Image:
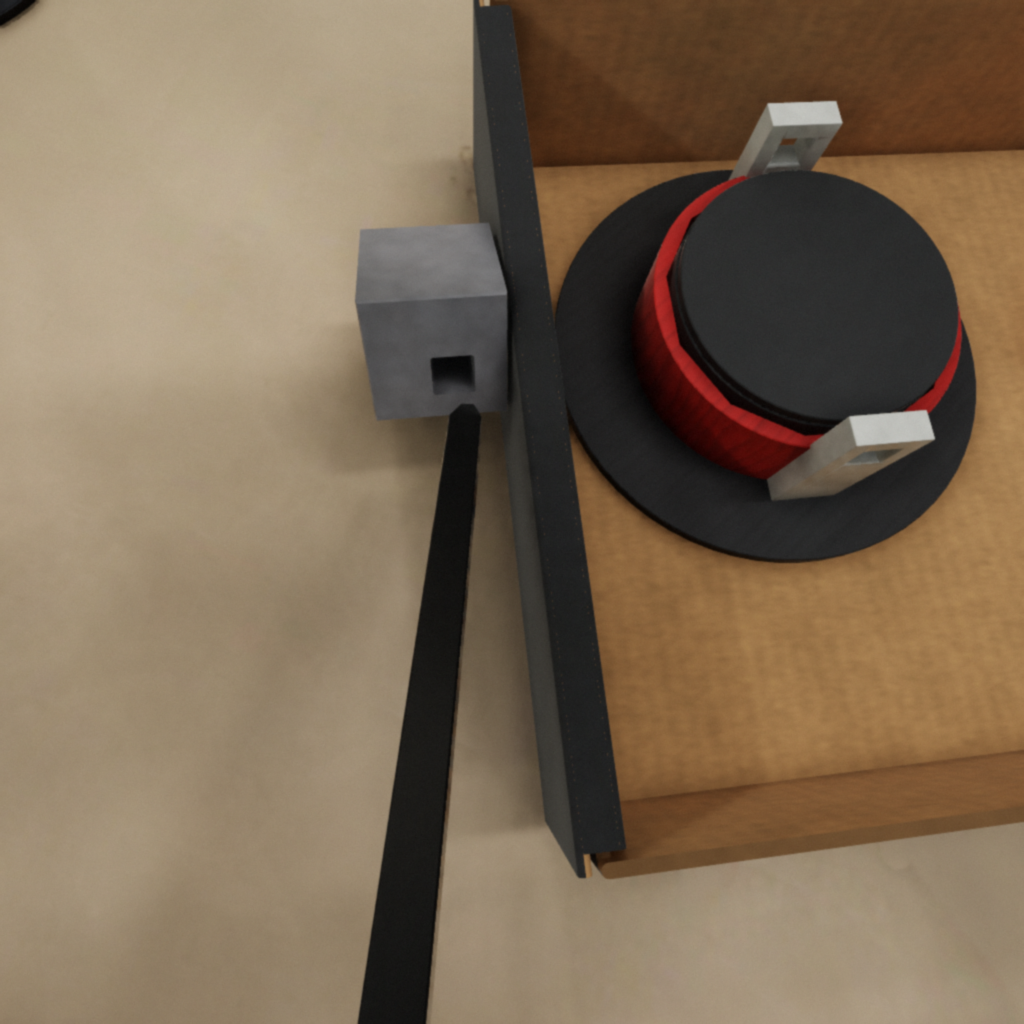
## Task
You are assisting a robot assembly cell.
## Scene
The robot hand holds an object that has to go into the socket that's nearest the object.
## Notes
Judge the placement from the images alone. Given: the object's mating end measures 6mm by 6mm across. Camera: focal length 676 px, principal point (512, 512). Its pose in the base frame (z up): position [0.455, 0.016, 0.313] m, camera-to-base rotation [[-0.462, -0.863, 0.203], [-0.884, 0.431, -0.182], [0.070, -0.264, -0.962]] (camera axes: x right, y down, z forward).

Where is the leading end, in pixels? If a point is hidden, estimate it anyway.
(467, 409)
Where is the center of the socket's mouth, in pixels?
(453, 375)
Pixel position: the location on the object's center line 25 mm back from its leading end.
(457, 494)
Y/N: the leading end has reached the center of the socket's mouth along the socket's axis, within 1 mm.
no
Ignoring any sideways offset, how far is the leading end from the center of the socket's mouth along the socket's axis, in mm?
15 mm
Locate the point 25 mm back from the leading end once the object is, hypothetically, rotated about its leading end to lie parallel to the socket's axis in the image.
(479, 496)
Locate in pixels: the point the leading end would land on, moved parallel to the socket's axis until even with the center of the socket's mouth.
(461, 366)
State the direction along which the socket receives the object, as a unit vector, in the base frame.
[0.80, -0.31, -0.50]
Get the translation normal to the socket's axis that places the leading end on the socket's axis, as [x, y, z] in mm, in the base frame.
[-0.3, 2.1, -1.7]
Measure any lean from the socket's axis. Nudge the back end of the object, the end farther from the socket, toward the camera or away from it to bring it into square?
Away from it
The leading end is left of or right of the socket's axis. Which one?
right
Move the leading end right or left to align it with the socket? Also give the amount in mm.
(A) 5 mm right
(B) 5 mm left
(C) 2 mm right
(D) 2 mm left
D
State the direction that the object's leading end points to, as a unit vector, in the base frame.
[0.73, -0.44, -0.52]
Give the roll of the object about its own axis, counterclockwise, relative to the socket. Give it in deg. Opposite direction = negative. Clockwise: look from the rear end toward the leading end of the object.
-1.8
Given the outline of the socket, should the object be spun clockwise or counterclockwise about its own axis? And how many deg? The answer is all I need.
1.8° counterclockwise
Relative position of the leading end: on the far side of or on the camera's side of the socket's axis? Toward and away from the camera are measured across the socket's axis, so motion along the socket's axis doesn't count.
camera's side
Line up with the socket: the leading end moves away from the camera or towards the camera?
away
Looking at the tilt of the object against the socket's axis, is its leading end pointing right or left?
right
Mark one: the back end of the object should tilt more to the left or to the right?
right
